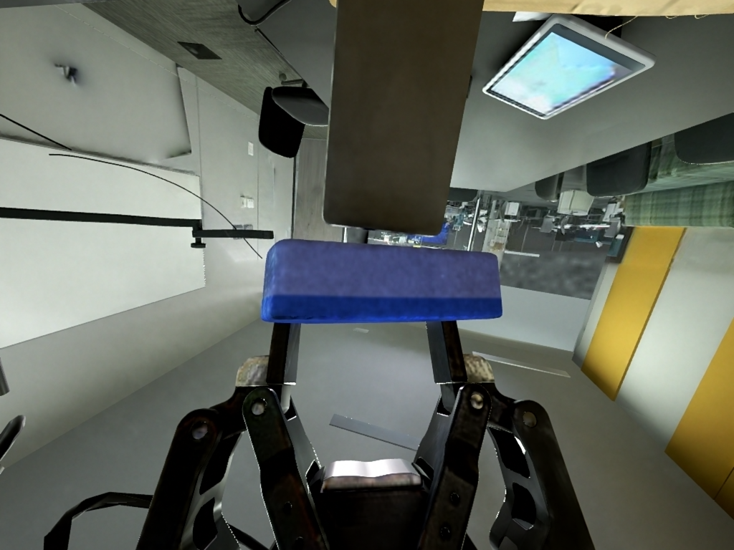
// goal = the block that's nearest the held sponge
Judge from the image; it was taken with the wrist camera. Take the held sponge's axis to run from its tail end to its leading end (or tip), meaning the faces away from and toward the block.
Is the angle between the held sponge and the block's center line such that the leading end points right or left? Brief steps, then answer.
Leading end at (367, 280)
20 mm back along its center line: (367, 321)
If it were straight, that would be at (362, 317)
The difference has a component of 5.0 px right
At about 2.04 px/mm, that's 5.0 / 2.04 = 2.5 mm
Its tail end leans asin(2.5 / 20) = 7° that way, so its leading end points left
So: left
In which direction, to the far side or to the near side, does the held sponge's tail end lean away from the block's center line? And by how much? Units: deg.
near side, 26 deg
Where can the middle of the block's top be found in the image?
(378, 229)
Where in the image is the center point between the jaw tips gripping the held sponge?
(365, 288)
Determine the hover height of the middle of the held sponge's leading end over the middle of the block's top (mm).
24.6 mm
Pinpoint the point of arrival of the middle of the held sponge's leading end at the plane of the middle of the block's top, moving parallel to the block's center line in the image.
(373, 229)
